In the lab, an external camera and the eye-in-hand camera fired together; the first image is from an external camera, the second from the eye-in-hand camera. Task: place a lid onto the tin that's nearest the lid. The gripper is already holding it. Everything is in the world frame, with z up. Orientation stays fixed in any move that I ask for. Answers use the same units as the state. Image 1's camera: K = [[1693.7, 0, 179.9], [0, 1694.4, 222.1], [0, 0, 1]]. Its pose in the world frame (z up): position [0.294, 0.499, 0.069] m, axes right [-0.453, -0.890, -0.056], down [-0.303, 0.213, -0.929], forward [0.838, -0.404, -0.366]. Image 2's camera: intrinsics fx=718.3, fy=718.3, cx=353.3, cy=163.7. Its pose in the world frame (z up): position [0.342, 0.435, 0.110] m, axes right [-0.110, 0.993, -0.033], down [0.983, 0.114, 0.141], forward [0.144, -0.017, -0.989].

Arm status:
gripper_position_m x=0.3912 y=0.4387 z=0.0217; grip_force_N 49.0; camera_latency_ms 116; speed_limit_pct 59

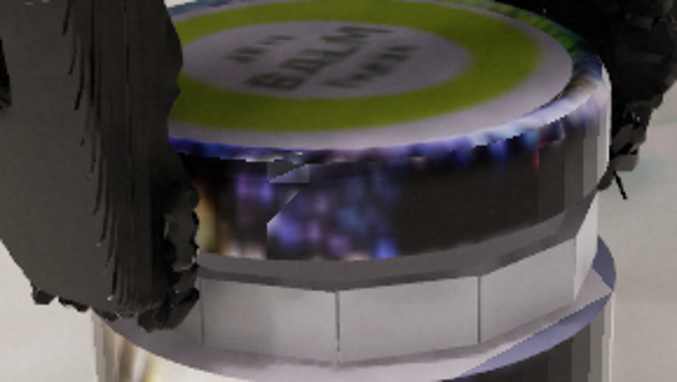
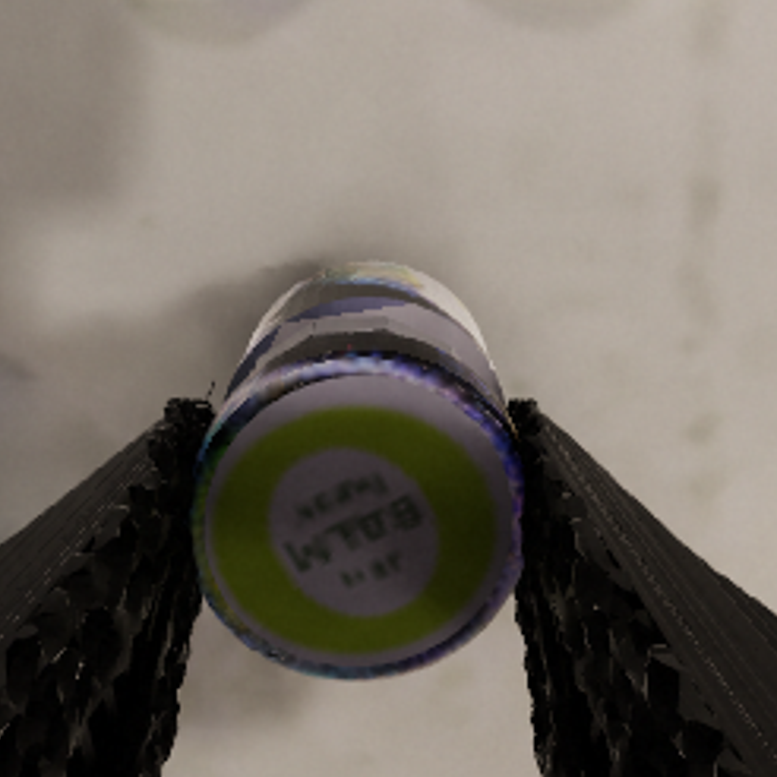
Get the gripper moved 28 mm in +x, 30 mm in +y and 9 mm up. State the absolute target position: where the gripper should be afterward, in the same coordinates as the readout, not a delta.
x=0.4192 y=0.4687 z=0.0307

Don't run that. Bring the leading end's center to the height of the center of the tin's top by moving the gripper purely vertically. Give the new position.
x=0.3912 y=0.4387 z=0.0192
